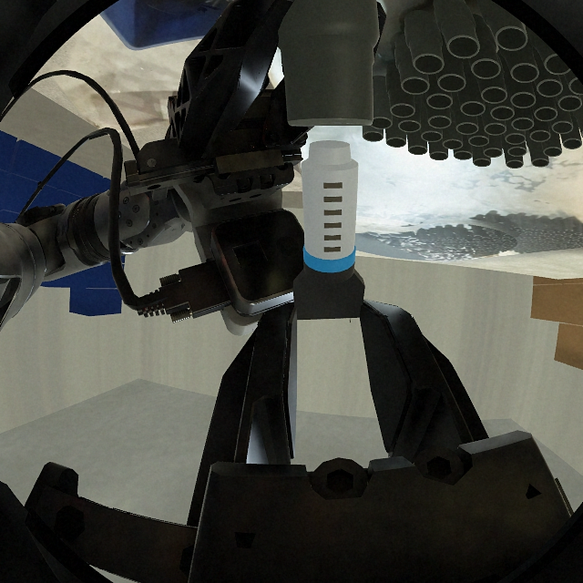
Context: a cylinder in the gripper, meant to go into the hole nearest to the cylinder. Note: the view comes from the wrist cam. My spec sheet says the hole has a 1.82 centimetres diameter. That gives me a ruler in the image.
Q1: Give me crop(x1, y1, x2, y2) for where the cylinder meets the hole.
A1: crop(190, 40, 480, 330)
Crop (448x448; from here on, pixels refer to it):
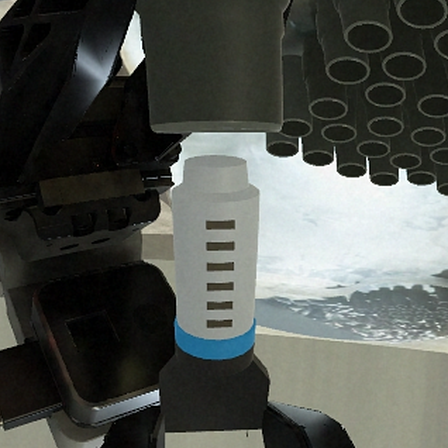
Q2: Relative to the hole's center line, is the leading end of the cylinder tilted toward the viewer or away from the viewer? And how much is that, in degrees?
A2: toward, 10°
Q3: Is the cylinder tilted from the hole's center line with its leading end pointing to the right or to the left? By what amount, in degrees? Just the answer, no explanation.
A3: right, 1°
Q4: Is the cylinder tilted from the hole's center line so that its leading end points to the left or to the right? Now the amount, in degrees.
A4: right, 1°
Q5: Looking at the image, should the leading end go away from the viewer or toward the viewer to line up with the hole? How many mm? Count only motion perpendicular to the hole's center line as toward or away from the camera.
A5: Hard to tell from this view: somewhere between 16.0 mm toward and 14.0 mm away. A closer look or another angle would help.
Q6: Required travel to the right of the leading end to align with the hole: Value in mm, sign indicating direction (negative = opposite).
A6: 0.4
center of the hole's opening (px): (216, 130)
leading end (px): (215, 160)
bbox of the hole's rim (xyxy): [158, 128, 275, 132]
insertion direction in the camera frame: [-0.06, -0.87, -0.50]
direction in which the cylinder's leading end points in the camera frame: [-0.06, -0.77, -0.64]
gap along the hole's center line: 5.1 mm
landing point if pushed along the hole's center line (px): (214, 130)
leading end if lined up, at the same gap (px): (217, 160)
